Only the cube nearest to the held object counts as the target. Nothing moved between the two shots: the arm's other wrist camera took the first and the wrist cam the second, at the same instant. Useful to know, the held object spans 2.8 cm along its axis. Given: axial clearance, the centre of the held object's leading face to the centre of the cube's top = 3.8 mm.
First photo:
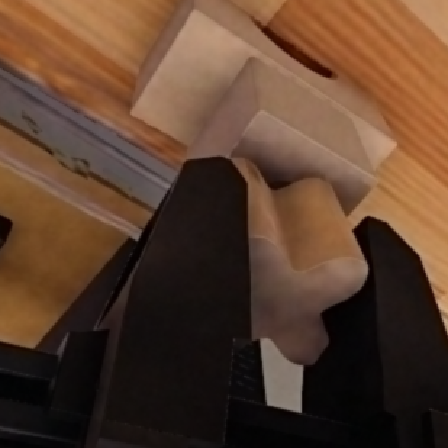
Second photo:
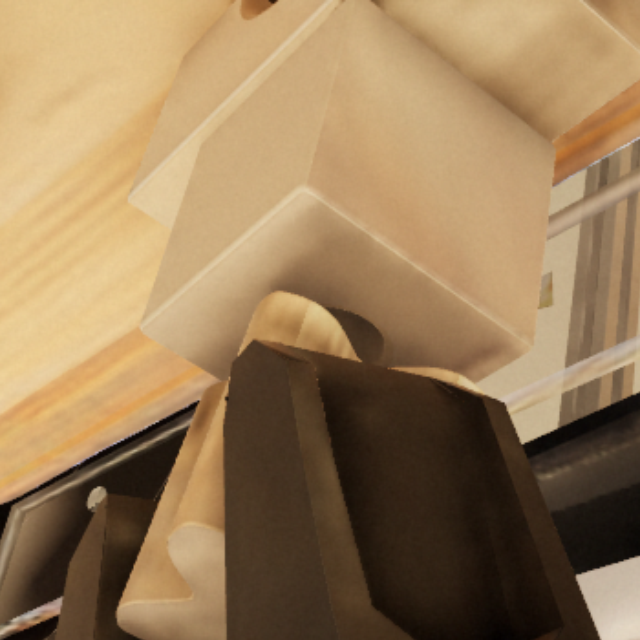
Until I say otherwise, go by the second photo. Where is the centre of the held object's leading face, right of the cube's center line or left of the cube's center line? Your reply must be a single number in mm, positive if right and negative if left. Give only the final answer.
+2.2
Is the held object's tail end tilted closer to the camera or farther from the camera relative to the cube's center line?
Closer
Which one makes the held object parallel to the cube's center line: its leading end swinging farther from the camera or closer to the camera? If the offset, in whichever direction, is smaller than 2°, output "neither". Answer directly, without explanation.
Closer
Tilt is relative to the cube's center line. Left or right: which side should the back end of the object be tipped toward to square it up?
Right
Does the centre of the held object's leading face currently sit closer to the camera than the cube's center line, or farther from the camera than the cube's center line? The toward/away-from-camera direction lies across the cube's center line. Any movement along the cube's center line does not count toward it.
Farther
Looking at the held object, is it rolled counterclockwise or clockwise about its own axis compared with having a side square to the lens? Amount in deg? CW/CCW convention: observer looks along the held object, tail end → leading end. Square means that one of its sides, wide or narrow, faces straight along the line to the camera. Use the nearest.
Clockwise, 13°
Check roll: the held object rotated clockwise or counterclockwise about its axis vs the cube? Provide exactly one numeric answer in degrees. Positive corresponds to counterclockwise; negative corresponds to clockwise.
+14
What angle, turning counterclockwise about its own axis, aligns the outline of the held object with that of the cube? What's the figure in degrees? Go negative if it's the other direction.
-14
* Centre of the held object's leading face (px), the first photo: (260, 219)
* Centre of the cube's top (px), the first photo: (281, 200)
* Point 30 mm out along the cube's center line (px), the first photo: (299, 298)
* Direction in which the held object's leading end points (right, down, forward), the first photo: [-0.14, -0.55, 0.82]
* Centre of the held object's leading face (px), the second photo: (337, 400)
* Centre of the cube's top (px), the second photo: (328, 341)
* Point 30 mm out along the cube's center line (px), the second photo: (265, 598)
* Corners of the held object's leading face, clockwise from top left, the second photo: (273, 279), (498, 391), (391, 503), (191, 409)
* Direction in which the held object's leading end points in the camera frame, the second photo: [0.25, -0.76, 0.60]
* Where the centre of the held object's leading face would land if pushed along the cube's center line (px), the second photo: (343, 372)
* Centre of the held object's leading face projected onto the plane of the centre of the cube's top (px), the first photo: (259, 209)
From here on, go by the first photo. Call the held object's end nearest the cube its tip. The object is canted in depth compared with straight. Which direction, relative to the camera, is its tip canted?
Away from the camera
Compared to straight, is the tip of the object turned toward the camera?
No
